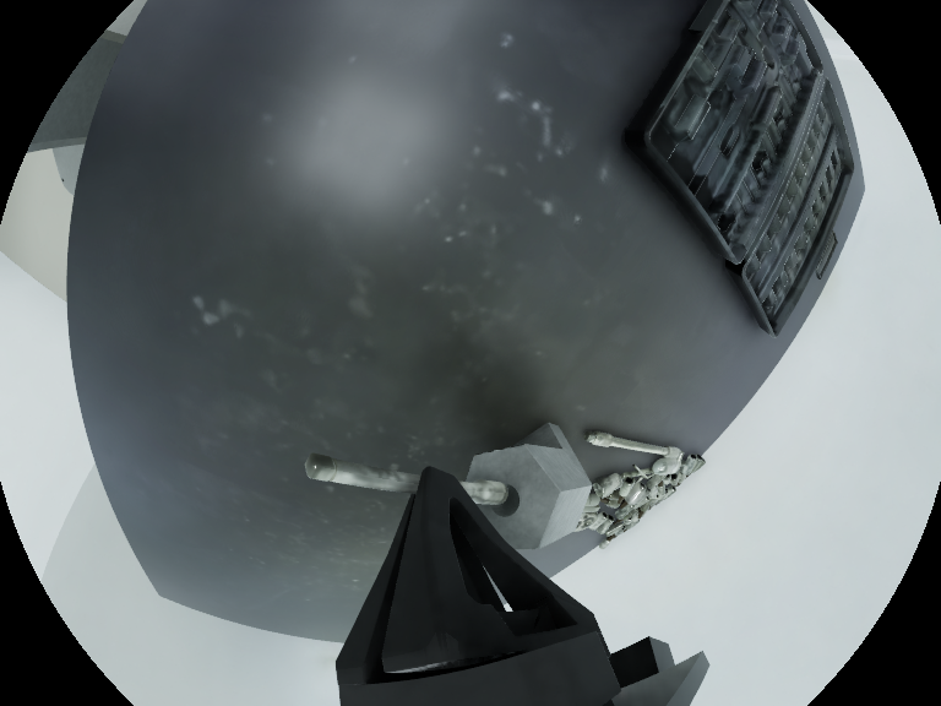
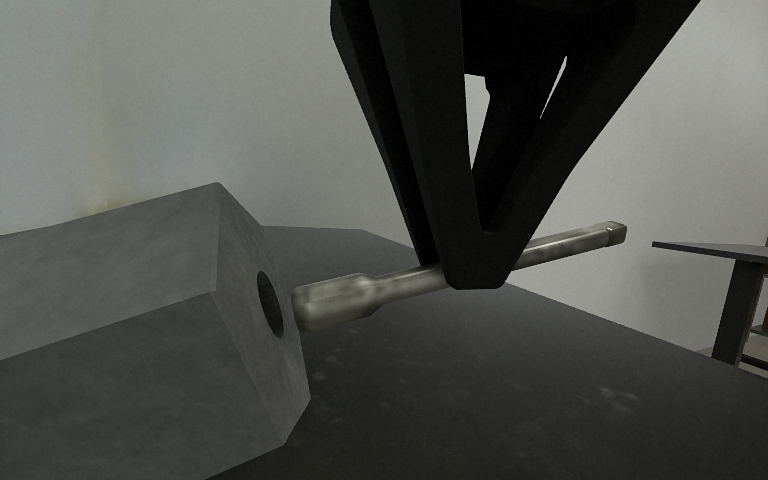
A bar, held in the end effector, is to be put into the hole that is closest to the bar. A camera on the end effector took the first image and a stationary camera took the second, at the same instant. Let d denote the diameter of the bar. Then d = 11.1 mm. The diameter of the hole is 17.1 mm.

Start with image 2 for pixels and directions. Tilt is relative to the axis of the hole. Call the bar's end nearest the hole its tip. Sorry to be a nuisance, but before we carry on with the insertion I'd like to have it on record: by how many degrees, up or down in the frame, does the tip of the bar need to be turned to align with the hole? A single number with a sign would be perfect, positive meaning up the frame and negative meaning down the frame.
-5.9°
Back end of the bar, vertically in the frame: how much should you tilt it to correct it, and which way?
5.9°, up
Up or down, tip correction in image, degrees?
Down 5.9°
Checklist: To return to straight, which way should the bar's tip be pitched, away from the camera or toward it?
The tip should be pitched 2.1° away from the camera.
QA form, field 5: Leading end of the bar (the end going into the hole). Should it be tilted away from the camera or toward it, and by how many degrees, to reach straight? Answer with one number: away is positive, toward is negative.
2.1°
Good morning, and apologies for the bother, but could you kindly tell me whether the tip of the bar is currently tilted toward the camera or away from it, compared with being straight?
Toward
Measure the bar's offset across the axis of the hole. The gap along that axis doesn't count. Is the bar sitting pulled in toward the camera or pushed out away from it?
Pulled in toward the camera, 1.4 mm.
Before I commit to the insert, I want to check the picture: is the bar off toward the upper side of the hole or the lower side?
It's off toward the lower side in the picture.
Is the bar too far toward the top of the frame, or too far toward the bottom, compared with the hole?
Too far toward the bottom
